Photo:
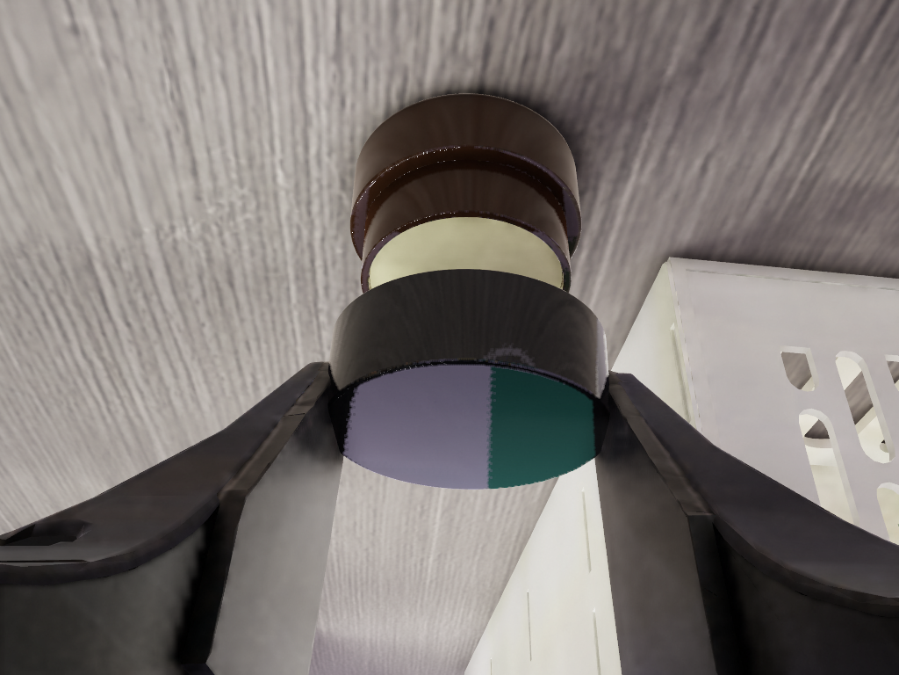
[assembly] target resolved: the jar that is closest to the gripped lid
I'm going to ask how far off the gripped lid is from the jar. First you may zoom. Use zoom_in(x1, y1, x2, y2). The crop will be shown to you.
zoom_in(200, 60, 720, 580)
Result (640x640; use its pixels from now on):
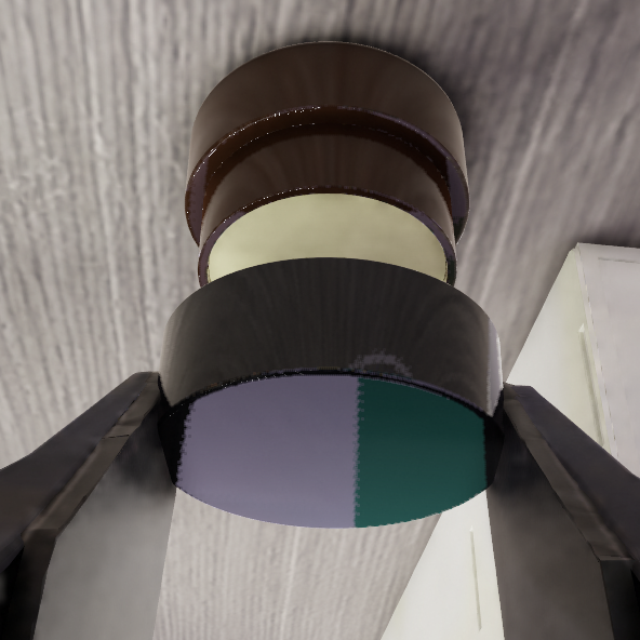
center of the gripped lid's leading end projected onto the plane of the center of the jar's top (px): (329, 233)
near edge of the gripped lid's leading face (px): (329, 256)
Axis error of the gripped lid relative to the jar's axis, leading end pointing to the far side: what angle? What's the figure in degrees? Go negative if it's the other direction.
-5
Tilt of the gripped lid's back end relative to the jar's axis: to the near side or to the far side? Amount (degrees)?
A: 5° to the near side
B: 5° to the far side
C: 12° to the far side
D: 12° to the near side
B
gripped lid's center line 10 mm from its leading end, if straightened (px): (330, 418)
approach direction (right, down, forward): [0.01, -0.80, 0.60]
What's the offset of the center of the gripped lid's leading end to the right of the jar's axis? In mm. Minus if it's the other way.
0
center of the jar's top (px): (327, 278)
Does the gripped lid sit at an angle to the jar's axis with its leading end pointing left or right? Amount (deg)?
1° right
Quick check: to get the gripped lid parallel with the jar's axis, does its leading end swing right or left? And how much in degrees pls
1° left
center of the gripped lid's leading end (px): (330, 355)
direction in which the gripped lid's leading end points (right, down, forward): [0.03, -0.85, 0.53]
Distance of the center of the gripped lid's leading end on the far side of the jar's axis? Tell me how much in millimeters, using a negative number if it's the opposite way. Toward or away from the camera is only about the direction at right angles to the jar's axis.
-10
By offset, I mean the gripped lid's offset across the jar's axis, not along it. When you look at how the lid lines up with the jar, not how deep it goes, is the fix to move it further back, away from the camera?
Yes
